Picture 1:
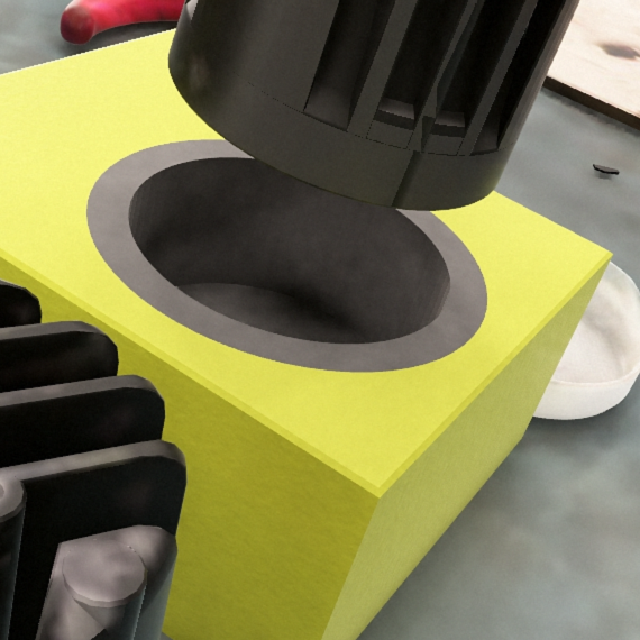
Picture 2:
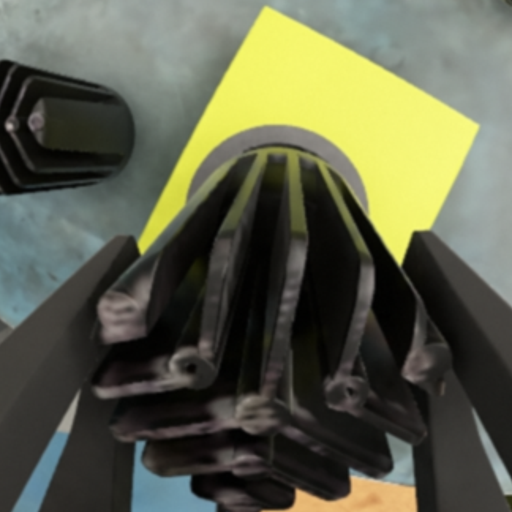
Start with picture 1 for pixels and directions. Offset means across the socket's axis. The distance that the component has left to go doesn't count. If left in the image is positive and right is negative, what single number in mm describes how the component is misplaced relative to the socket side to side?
-0.9 mm

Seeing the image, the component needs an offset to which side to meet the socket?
The left

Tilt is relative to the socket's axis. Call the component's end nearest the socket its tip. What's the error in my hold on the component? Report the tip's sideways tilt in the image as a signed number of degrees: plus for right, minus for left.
-4°

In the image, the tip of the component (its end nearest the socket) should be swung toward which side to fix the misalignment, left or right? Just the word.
right

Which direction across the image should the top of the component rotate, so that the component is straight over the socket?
Left
